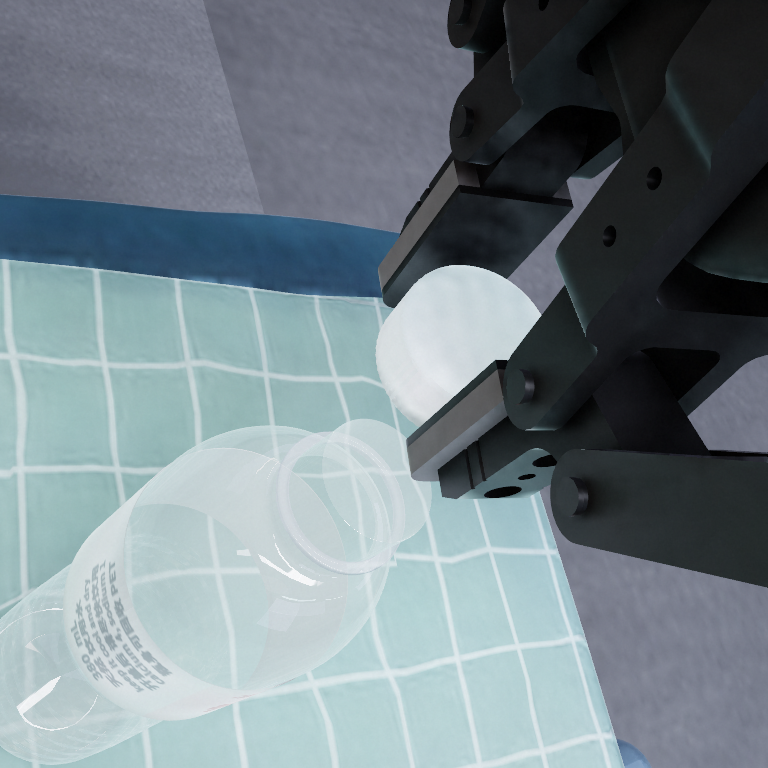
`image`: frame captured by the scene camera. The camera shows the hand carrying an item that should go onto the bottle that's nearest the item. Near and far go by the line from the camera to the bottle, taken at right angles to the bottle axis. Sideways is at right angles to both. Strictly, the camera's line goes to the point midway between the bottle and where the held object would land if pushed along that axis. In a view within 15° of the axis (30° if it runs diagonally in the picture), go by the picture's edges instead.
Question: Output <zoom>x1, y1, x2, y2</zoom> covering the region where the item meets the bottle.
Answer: <zoom>220, 190, 590, 560</zoom>
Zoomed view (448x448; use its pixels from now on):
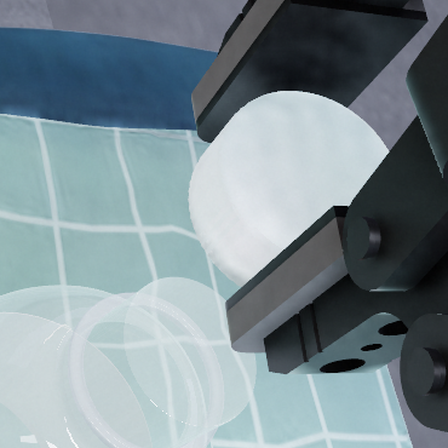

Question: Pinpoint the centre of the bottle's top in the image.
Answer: [192, 349]

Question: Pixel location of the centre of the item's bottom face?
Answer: [278, 215]

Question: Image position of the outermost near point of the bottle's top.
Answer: [139, 386]

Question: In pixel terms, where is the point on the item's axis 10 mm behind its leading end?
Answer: [306, 186]

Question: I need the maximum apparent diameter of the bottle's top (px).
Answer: 160 px

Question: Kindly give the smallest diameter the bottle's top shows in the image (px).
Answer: 121 px

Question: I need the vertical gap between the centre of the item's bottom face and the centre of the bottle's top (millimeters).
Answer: 22 mm

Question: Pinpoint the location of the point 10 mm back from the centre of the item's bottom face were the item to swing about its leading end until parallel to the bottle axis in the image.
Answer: [318, 187]

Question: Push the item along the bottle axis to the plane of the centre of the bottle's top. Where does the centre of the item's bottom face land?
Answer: [198, 271]

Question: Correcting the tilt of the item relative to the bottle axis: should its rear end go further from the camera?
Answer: Yes

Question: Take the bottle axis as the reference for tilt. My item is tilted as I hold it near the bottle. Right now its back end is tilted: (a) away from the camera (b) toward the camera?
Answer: b

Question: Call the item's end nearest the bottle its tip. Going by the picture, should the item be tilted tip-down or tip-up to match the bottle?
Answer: tip-up

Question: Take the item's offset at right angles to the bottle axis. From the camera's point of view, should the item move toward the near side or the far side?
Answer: Toward the near side.

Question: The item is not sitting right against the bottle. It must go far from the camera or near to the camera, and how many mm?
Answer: Near to the camera, by 11 mm.

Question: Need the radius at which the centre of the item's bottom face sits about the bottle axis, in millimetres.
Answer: 15 mm
